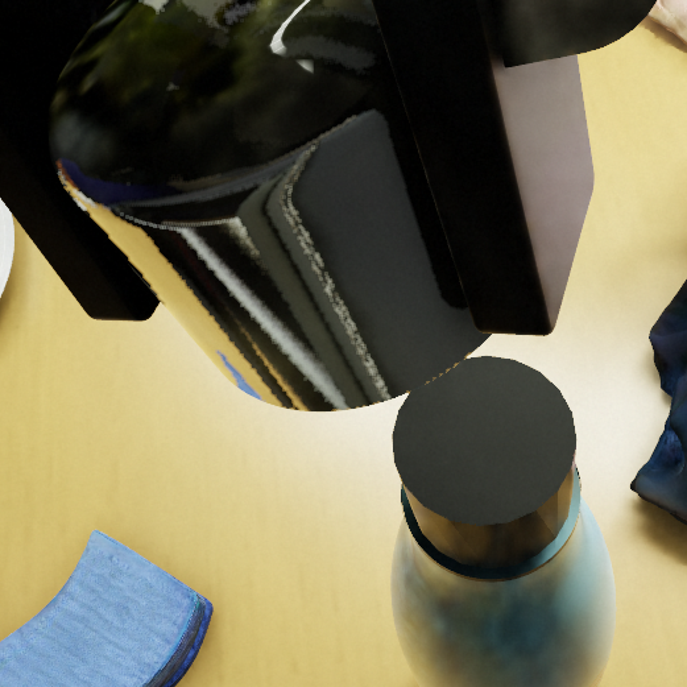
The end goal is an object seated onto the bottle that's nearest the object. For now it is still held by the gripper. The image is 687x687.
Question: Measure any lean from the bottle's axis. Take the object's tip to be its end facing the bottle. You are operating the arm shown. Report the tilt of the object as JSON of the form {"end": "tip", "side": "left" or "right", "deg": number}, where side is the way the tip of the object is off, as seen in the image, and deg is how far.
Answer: {"end": "tip", "side": "right", "deg": 11}
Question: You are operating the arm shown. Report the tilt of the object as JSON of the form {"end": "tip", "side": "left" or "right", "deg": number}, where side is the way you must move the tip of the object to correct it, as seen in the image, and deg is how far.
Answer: {"end": "tip", "side": "left", "deg": 11}
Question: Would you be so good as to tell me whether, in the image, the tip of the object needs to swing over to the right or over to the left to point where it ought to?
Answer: It needs to swing 11° over to the left.
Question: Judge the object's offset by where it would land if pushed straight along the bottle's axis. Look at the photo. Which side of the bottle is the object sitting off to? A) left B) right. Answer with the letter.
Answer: A
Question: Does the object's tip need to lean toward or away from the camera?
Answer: It needs to lean away from the camera.
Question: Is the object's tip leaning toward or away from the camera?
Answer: It's leaning toward the camera.
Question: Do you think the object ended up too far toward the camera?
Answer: Yes
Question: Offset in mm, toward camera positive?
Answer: 9 mm
